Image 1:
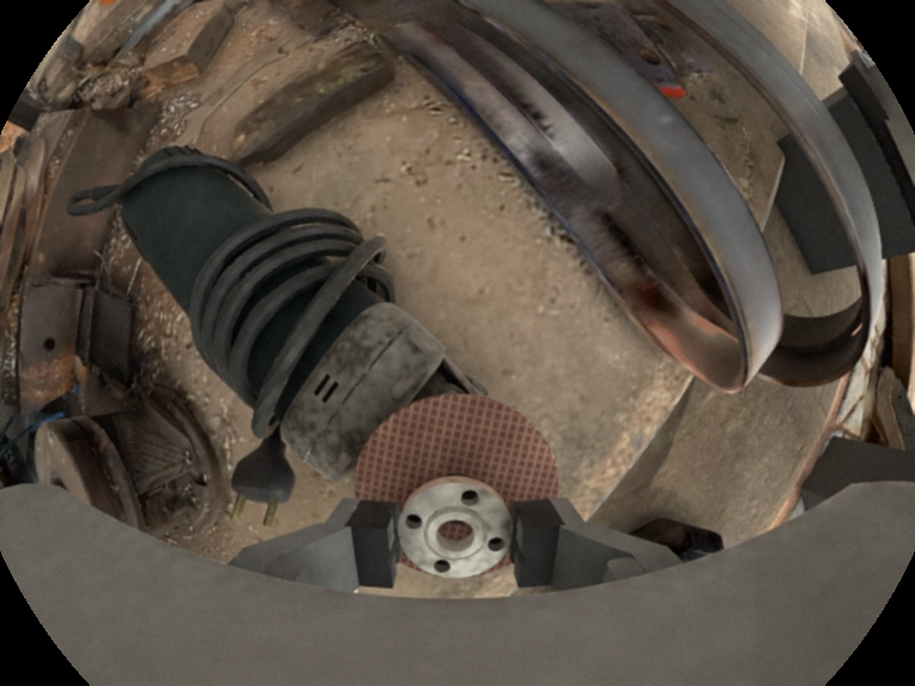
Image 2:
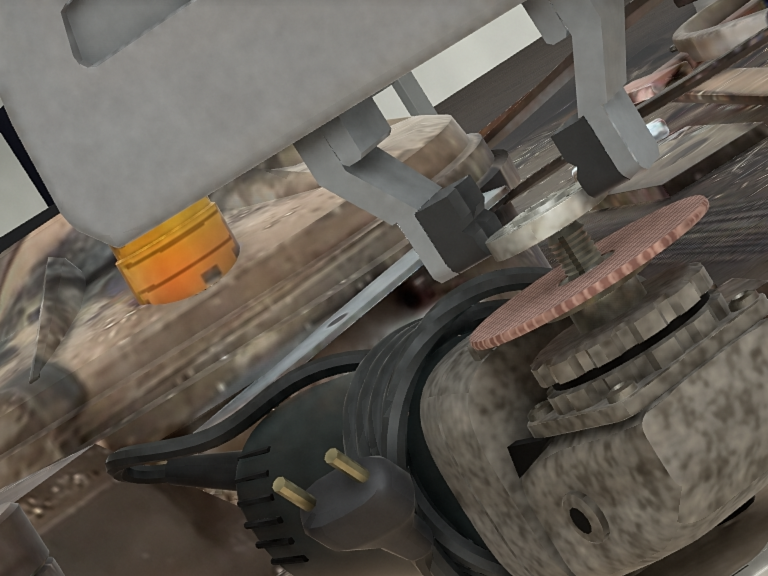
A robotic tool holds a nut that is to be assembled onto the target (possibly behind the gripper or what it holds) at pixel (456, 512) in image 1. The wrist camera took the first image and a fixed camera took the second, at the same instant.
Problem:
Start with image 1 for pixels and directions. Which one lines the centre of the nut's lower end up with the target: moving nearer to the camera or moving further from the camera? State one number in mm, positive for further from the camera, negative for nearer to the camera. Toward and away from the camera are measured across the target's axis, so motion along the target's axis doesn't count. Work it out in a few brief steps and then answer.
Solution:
Image 1: leading end at (455,525), target at (456,512)
Image 2: leading end at (552,227), target at (561,228)
Let g be the gap along the axis, d the offset away from image 1's camera, and s the offset to the right in image 1
s ≈ -0.4 mm
In image 1 it looks 3.6 mm out along the axis: 0.45 g + 0.89 d = 3.6
In image 2 it looks 1.3 mm out along the axis: 0.99 g - 0.1 d - 0.04 s = 1.3
Solving: g = 1.6 mm, d = 3.2 mm
Answer: -3.2
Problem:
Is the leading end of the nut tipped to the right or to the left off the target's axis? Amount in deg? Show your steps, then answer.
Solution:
Leading end at (455,525)
10 mm back along its center line: (455,543)
If it were straight, that would be at (455,544)
The difference has a component of 0.1 px to the right
At about 4.08 px/mm, that's 0.1 / 4.08 = 0.0 mm
Its rear end leans asin(0.0 / 10) = 0° that way
Answer: 0°
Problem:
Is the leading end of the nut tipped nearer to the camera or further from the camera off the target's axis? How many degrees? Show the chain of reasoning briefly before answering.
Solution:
If it were straight, the nut would be seen about 29° from end-on
It's seen about 29° from end-on
Its rear end leans 29 - 29 = 0°
Answer: 0°
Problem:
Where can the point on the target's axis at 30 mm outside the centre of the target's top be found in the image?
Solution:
(457,577)
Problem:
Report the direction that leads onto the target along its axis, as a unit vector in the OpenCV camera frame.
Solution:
[-0.01, 0.02, 1.00]
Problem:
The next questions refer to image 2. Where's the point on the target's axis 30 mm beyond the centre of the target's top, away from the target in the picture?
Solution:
(492,117)
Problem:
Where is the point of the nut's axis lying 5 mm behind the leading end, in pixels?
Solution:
(540,208)
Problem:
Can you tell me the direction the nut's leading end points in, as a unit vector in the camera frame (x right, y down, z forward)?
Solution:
[0.53, 0.85, 0.08]
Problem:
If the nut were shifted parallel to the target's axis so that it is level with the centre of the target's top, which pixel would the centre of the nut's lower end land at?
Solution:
(555,233)
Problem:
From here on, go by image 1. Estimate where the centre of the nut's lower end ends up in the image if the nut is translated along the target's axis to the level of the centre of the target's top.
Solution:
(455,522)
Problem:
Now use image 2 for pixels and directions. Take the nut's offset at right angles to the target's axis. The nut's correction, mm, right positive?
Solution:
1.6 mm
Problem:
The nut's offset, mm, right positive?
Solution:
-1.6 mm
